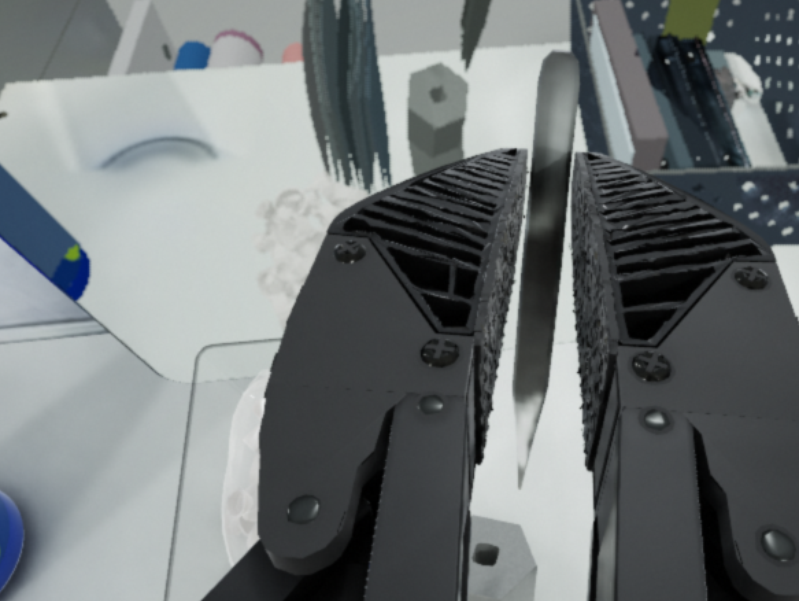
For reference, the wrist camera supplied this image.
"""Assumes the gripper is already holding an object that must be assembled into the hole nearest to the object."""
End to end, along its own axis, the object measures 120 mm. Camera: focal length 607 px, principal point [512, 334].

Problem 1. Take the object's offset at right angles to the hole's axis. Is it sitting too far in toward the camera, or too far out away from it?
Too far out away from it
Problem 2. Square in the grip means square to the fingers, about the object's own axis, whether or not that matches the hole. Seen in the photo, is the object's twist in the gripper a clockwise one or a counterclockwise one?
It's a clockwise twist.
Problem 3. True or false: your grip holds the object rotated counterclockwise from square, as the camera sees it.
False
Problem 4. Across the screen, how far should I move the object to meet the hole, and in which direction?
10.1 mm to the left
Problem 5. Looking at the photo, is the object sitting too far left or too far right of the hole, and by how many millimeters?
Too far right, 10.1 mm
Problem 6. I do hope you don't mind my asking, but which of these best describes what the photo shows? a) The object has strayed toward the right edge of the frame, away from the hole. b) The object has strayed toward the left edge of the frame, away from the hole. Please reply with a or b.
a
